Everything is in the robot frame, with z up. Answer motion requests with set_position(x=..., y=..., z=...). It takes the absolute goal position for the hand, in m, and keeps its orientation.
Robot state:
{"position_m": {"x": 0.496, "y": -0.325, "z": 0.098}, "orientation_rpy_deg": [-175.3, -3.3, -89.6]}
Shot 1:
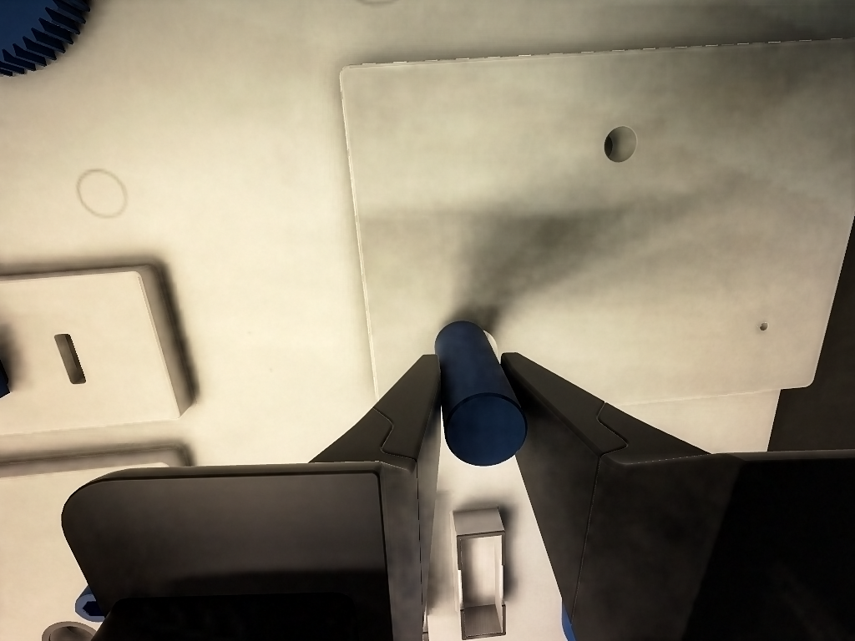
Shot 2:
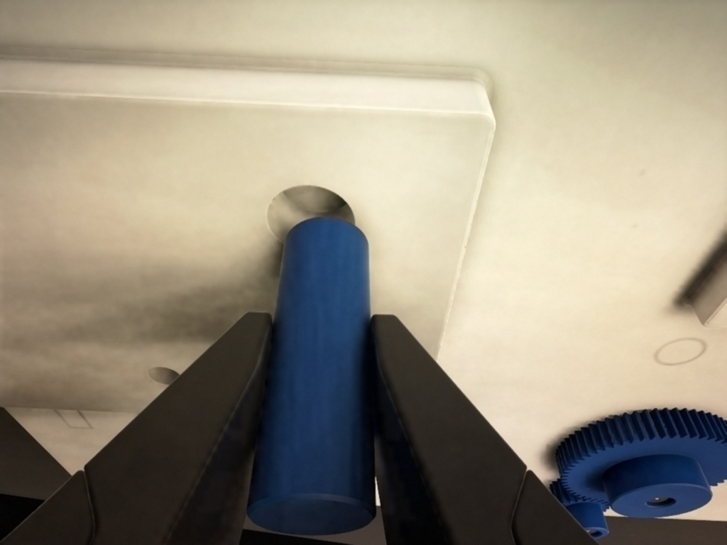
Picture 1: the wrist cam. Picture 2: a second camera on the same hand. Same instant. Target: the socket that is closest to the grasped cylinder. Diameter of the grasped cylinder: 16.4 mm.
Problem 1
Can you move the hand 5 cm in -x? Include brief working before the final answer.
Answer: Now at {"x": 0.496, "y": -0.325, "z": 0.098}
Move by {"x": -0.050, "y": 0.000, "z": 0.000}
x: 0.496 - 0.050 = 0.446
y: -0.325 + 0.000 = -0.325
z: 0.098 + 0.000 = 0.098
Final answer: set_position(x=0.446, y=-0.325, z=0.098)
